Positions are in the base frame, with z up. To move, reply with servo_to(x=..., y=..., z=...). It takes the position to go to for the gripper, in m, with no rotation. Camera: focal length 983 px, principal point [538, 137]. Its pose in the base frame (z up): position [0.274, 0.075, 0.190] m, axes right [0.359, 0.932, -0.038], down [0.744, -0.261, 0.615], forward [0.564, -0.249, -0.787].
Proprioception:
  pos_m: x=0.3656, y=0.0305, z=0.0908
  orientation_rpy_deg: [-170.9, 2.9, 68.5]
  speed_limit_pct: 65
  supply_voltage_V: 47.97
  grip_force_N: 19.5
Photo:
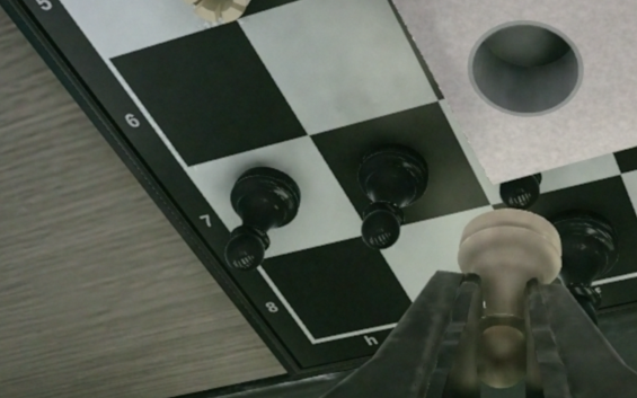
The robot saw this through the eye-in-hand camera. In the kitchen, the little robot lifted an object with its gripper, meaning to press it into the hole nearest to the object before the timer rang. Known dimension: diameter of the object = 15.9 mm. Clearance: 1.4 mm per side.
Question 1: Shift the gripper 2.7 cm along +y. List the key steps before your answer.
Now at x=0.3656, y=0.0305, z=0.0908
Move by x=0.0000, y=0.0270, z=0.0000
x: 0.3656 + 0.0000 = 0.3656
y: 0.0305 + 0.0270 = 0.0575
z: 0.0908 + 0.0000 = 0.0908
Answer: servo_to(x=0.3656, y=0.0575, z=0.0908)
